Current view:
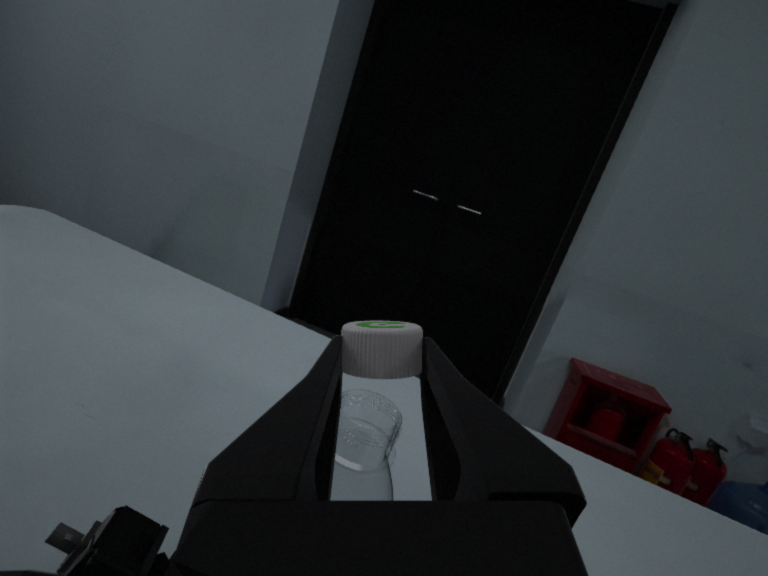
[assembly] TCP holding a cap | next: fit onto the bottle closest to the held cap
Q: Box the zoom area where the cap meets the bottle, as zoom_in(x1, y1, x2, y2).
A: zoom_in(270, 280, 450, 460)
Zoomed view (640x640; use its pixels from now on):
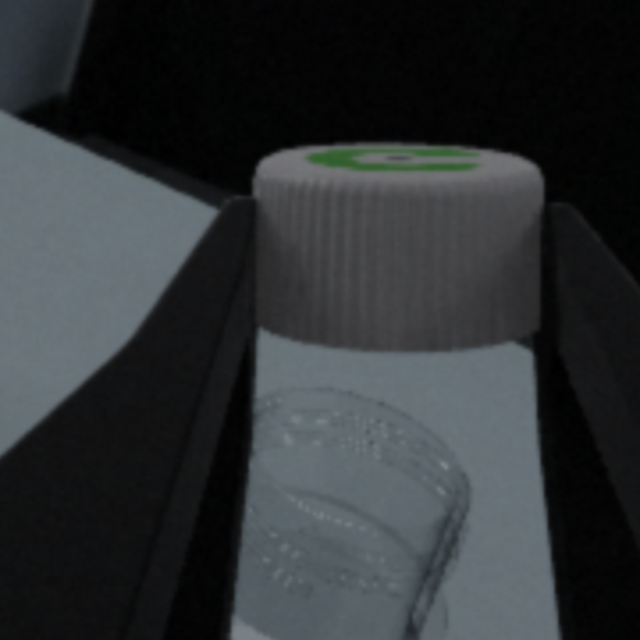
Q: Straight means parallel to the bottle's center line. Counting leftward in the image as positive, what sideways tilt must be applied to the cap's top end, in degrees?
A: -18°
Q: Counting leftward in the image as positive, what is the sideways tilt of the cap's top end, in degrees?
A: 18°
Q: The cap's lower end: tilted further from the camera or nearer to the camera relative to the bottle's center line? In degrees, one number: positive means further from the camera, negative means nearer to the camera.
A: -11
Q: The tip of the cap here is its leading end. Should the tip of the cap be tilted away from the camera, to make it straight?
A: Yes
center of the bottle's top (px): (355, 455)
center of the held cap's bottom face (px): (396, 315)
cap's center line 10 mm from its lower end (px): (398, 223)
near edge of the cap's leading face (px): (372, 352)
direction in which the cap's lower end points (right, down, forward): [-0.02, 1.00, 0.03]
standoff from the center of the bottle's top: 17.6 mm
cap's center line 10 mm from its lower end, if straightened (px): (425, 234)
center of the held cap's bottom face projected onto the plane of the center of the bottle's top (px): (347, 452)
